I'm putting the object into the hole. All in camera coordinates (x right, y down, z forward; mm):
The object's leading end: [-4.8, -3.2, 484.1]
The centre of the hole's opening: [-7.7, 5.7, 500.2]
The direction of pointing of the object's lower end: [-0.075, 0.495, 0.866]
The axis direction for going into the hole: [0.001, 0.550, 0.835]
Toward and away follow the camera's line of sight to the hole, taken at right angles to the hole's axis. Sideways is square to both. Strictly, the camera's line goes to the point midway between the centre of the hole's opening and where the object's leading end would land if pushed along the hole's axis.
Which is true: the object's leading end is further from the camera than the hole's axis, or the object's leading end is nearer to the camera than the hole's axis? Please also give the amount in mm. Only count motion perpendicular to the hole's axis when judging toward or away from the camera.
Nearer, 1.5 mm
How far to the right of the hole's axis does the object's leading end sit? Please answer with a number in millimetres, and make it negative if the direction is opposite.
2.9
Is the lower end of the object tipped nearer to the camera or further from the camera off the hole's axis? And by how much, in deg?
Further, 4°
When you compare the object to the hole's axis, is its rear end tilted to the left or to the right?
Right
